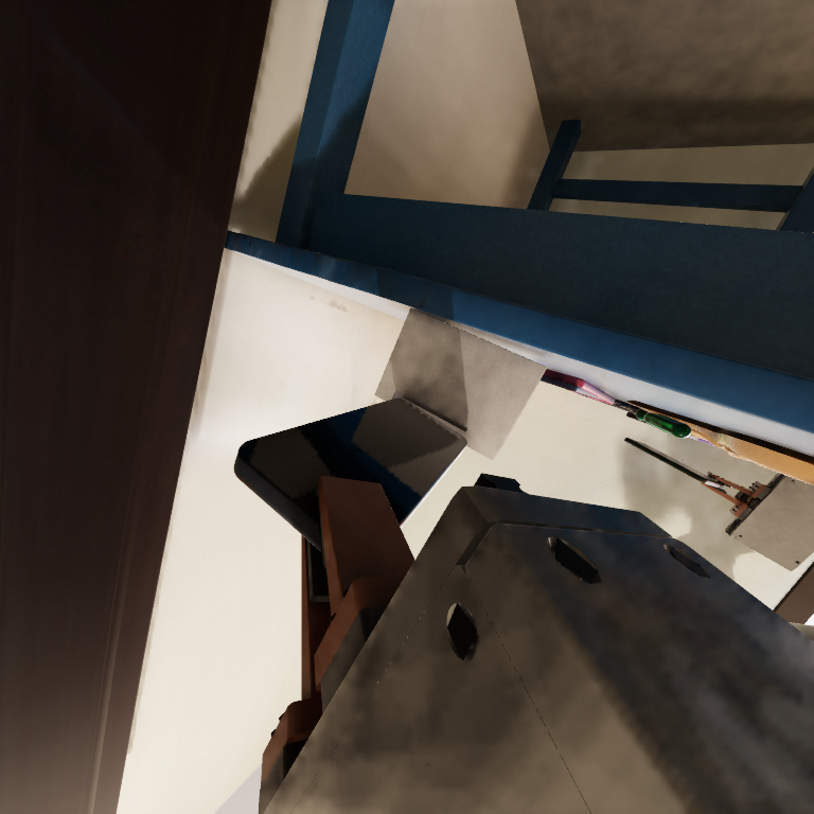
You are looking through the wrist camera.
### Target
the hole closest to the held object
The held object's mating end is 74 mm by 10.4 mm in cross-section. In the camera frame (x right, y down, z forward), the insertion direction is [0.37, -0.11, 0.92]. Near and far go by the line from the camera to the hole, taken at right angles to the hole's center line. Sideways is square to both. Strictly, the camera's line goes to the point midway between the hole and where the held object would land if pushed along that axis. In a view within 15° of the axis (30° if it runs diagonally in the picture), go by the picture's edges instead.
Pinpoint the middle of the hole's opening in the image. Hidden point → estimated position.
(427, 413)
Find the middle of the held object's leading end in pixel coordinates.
(431, 422)
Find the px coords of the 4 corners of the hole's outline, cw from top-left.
(395, 389), (468, 428), (462, 439), (391, 400)
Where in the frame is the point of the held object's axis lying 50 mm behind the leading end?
(409, 435)
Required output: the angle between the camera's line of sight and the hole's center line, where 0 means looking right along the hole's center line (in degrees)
19 deg
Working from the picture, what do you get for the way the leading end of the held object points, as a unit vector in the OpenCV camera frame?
[0.40, -0.15, 0.90]
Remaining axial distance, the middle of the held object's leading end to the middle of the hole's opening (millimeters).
Can't tell exactly from this far: roughly 0 to 22 mm. A closer look would settle it.
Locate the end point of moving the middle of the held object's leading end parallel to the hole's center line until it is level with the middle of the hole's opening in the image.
(432, 421)
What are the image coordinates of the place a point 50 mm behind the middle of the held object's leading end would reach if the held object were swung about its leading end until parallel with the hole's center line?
(411, 432)
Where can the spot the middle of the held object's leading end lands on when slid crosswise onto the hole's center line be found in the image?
(427, 413)
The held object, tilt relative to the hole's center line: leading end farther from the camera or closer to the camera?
closer
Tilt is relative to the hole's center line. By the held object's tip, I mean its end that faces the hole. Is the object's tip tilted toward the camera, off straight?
Yes.
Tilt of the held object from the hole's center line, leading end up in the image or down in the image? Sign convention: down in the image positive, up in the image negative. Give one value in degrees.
-1
